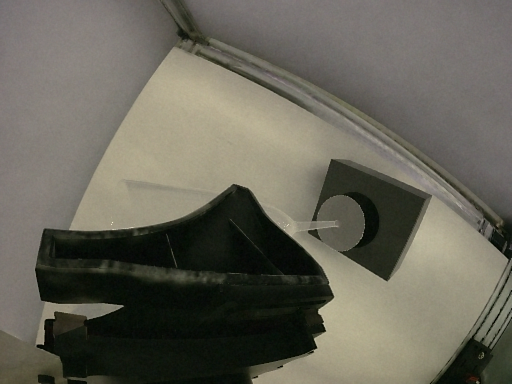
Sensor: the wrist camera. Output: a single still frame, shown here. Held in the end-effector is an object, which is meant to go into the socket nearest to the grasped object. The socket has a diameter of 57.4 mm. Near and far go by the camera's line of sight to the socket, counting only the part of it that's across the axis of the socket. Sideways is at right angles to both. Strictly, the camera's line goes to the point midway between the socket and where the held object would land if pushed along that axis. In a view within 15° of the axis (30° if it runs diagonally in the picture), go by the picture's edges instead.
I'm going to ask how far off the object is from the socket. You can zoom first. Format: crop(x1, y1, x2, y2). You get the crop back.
crop(260, 140, 440, 320)
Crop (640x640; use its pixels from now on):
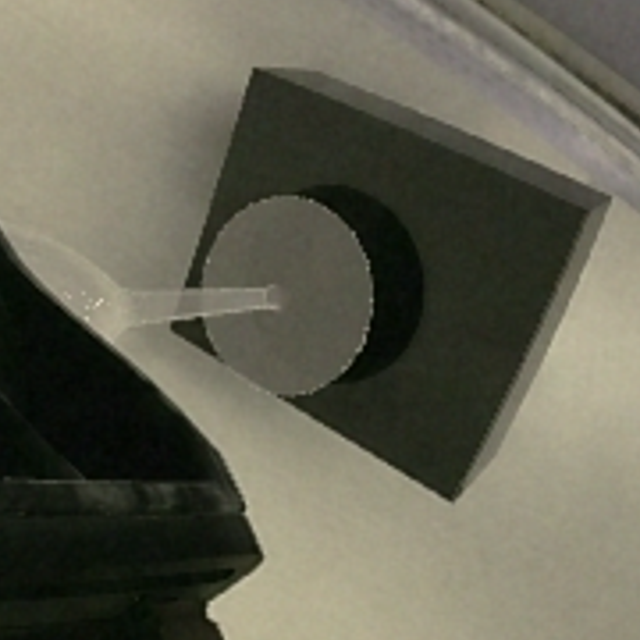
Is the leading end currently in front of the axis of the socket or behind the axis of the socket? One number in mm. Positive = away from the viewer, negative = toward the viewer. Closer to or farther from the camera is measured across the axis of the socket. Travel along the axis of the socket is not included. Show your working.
Leading end at (284, 296), socket at (331, 285)
Gap along the axis ≈ 7.3 mm
Pushed straight in, it lands at (295, 291)
Its miss has a component of 35.3 px away from the viewer
Scale that way ≈ 3.03 px/mm
Offset = 35.3 / 3.03 = 11.7 mm
Answer: 11.7
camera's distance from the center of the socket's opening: 27.3 cm
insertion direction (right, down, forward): [0.72, -0.07, 0.69]
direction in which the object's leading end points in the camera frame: [0.74, 0.05, 0.67]
